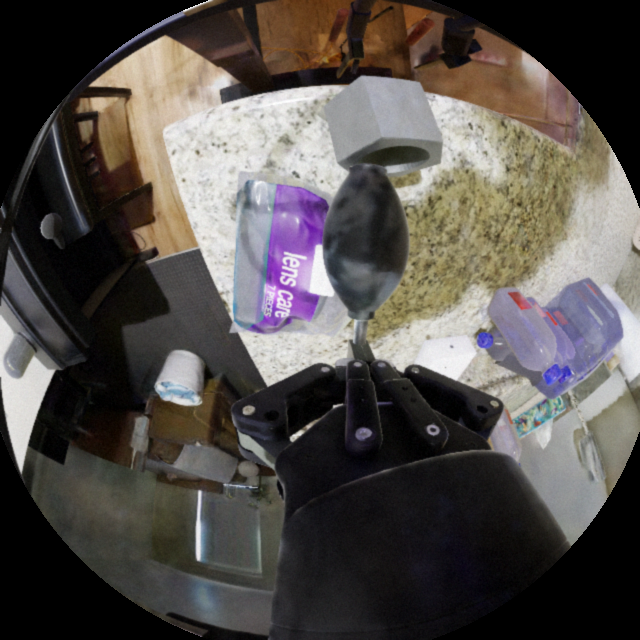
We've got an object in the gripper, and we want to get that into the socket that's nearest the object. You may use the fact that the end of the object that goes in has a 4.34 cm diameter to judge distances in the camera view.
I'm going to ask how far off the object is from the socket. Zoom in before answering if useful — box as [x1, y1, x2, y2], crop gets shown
[170, 90, 470, 390]
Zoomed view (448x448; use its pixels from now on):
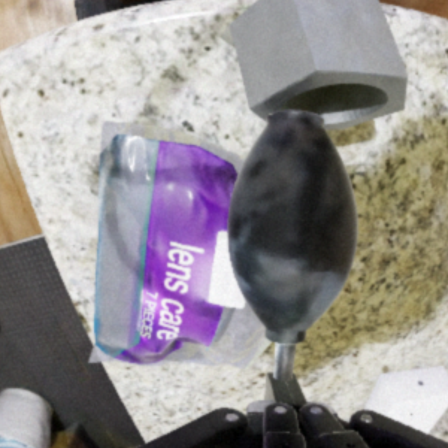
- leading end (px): [295, 117]
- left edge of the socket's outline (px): [280, 115]
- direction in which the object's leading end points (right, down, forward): [0.01, -0.94, -0.34]
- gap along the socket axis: 5.1 mm
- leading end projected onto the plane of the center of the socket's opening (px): [292, 107]
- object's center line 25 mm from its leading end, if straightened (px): [306, 173]
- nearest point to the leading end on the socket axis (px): [336, 117]
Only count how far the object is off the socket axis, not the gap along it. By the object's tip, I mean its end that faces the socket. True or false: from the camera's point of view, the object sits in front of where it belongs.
True
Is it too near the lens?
Yes
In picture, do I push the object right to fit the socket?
Yes
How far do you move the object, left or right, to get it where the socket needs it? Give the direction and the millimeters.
17.3 mm right
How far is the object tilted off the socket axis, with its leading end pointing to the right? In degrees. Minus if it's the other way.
12
